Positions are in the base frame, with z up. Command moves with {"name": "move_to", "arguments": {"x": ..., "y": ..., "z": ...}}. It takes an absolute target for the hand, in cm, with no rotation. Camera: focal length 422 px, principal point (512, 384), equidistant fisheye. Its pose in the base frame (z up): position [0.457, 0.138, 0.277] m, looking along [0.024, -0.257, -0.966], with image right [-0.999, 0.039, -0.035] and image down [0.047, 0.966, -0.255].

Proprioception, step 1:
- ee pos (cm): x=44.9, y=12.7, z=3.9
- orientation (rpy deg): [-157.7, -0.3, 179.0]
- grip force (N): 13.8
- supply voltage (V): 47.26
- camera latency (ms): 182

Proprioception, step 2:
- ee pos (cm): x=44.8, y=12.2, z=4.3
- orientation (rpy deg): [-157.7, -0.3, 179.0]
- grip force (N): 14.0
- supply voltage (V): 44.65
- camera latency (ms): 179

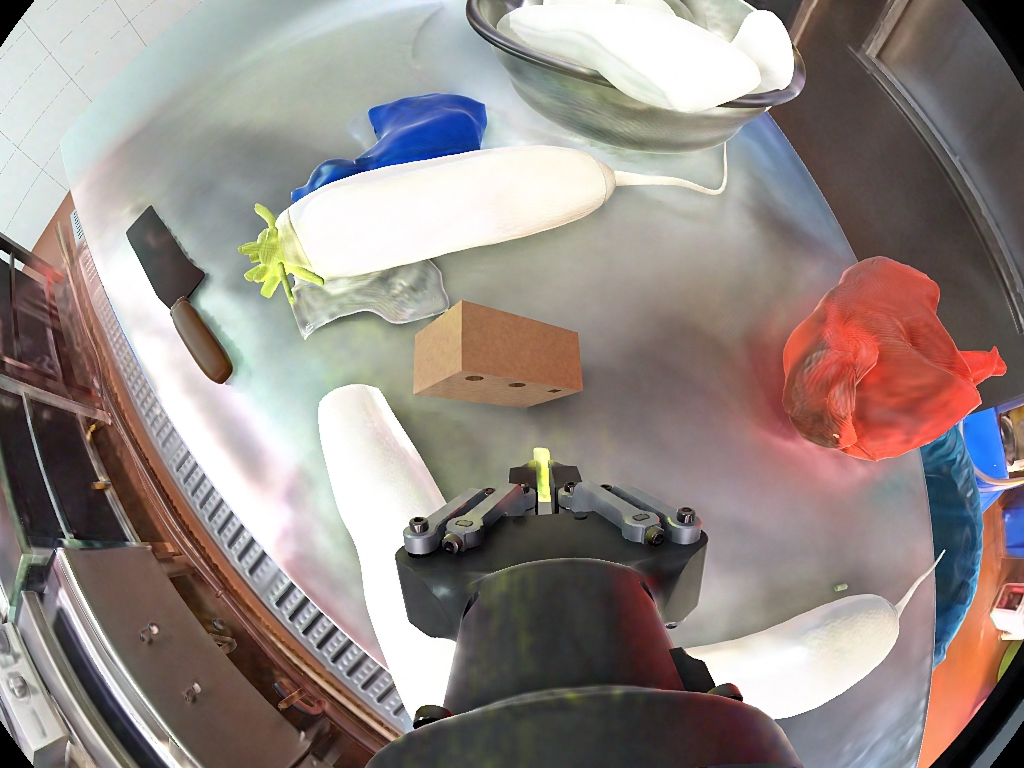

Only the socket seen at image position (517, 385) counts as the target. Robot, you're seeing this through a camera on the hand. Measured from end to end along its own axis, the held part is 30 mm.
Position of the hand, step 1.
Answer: x=44.9, y=12.7, z=3.9
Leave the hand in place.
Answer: {"name": "move_to", "arguments": {"x": 44.8, "y": 12.2, "z": 4.3}}
